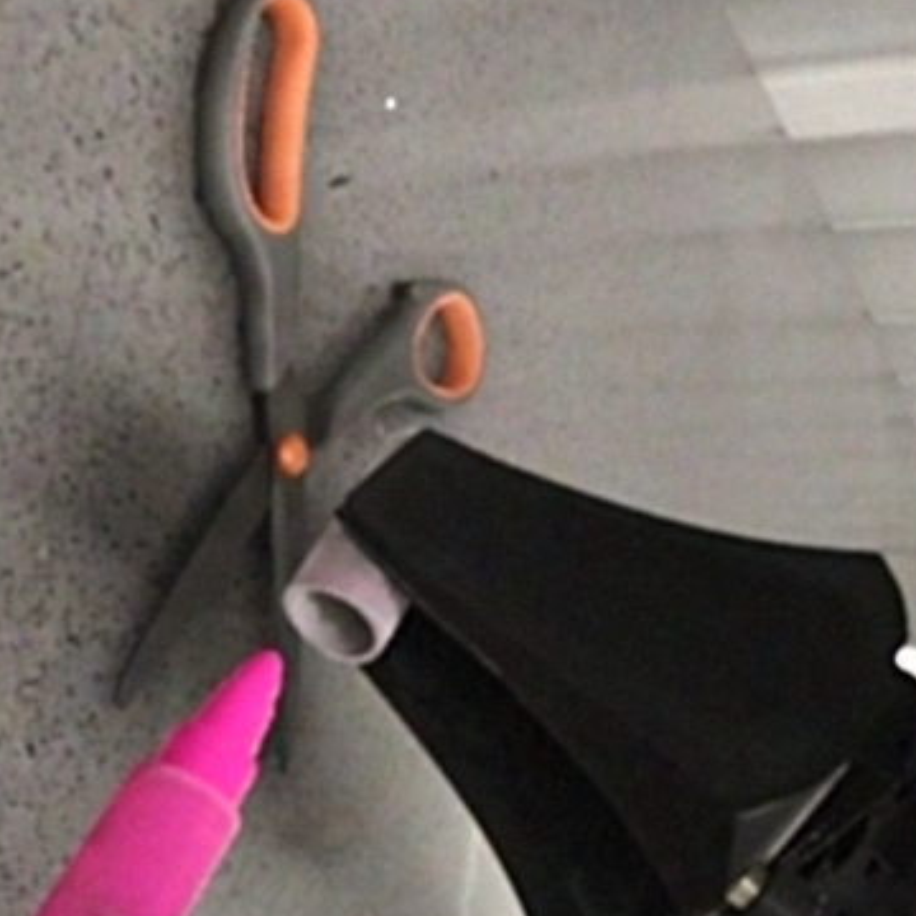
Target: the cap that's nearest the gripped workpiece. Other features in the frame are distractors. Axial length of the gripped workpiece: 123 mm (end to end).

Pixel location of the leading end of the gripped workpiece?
[273, 654]
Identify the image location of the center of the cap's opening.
[333, 624]
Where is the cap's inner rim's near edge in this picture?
[349, 601]
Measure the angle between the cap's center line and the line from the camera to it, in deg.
56°
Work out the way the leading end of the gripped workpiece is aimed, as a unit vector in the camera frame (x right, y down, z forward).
[0.47, -0.68, 0.57]
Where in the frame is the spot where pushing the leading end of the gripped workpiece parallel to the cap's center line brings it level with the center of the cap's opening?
[296, 619]
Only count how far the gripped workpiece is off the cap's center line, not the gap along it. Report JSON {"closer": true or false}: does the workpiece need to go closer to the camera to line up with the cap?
{"closer": true}
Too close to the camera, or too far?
Too far.
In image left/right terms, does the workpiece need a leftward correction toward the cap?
No
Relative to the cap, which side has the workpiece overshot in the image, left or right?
Left
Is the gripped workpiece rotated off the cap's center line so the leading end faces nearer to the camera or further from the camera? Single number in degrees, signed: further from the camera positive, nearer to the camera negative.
+2
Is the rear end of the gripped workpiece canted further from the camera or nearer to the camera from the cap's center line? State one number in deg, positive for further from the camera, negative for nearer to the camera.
-2
